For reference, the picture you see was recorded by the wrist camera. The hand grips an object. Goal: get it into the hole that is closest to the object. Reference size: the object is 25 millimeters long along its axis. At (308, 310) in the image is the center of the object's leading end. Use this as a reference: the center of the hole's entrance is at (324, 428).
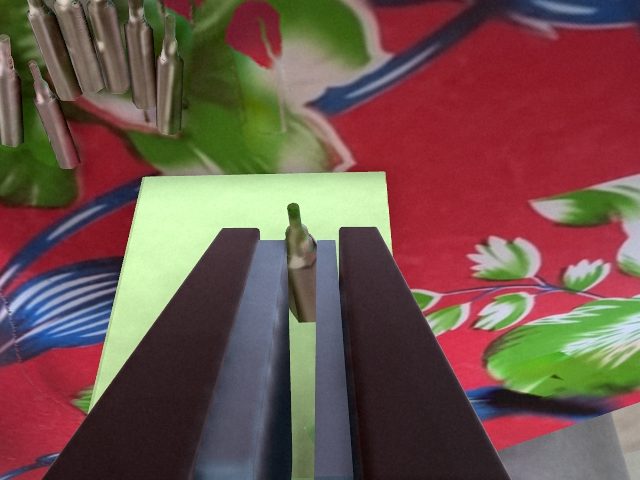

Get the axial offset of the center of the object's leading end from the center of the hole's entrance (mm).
27.6 mm
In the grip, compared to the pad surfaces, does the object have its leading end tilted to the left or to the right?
Right
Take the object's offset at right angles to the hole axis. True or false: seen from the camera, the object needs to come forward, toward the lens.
True
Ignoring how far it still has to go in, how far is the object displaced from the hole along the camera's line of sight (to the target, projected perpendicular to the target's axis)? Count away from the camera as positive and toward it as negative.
+4.9 mm
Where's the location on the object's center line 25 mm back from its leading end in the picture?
(292, 206)
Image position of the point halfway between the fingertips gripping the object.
(301, 355)
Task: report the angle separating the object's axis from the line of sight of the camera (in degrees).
24°
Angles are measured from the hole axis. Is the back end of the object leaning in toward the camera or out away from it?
toward
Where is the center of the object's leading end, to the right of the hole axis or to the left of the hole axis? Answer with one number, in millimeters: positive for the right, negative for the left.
-1.0
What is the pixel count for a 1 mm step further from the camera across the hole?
6.1
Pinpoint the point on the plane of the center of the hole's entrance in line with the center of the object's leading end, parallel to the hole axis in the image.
(316, 399)
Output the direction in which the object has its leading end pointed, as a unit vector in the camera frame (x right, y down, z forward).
[0.04, 0.49, 0.87]
